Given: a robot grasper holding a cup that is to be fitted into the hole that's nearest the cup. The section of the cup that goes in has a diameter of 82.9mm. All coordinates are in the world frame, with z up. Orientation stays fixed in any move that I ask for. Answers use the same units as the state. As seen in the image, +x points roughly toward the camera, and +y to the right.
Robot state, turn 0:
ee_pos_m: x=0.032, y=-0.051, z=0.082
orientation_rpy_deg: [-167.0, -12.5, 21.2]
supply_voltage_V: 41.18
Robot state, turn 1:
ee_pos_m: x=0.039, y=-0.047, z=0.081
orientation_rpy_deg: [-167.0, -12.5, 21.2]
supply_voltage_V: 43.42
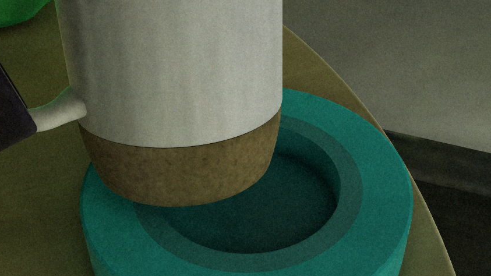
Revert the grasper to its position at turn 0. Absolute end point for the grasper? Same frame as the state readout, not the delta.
x=0.032, y=-0.051, z=0.082
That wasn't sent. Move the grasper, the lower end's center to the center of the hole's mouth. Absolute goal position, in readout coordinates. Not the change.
x=0.044, y=-0.020, z=0.071
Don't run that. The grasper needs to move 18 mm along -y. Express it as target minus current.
x=0.000, y=-0.018, z=0.000
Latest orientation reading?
[-167.0, -12.5, 21.2]
